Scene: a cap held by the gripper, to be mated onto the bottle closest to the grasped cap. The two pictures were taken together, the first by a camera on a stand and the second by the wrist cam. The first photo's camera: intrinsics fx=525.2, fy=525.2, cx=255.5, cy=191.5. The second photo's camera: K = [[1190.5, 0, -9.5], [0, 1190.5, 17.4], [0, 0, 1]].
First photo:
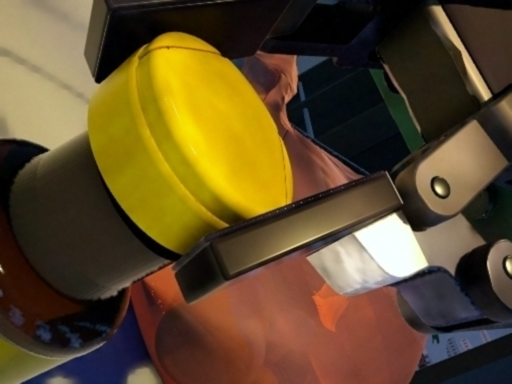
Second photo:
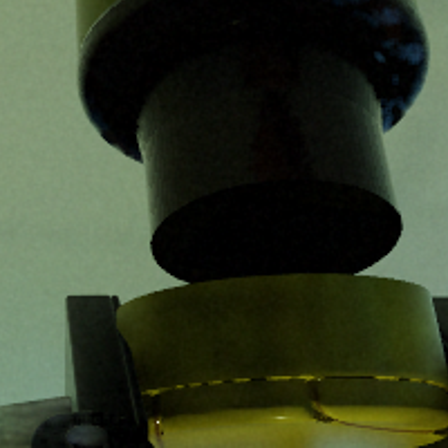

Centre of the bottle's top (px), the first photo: (147, 188)
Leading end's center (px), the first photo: (171, 163)
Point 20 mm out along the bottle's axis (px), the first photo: (231, 142)
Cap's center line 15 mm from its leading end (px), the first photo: (230, 125)
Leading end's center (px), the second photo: (269, 308)
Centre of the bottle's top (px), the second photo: (274, 241)
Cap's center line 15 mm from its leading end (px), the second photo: (283, 431)
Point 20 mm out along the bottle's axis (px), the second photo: (297, 391)
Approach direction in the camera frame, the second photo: [0.01, -0.79, 0.61]
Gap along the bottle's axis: 8 mm
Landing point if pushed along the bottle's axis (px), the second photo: (261, 250)
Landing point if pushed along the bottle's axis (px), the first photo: (138, 181)
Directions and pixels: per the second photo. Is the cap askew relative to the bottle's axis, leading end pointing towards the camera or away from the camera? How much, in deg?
Towards, 13°
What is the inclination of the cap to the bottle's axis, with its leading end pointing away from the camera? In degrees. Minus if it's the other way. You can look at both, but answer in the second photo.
-13
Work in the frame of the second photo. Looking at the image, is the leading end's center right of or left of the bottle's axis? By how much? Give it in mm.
Left, 2 mm
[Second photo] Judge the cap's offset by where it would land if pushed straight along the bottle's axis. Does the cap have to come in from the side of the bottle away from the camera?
Yes
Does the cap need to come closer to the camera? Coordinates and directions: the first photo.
No.
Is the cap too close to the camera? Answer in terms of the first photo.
Yes.
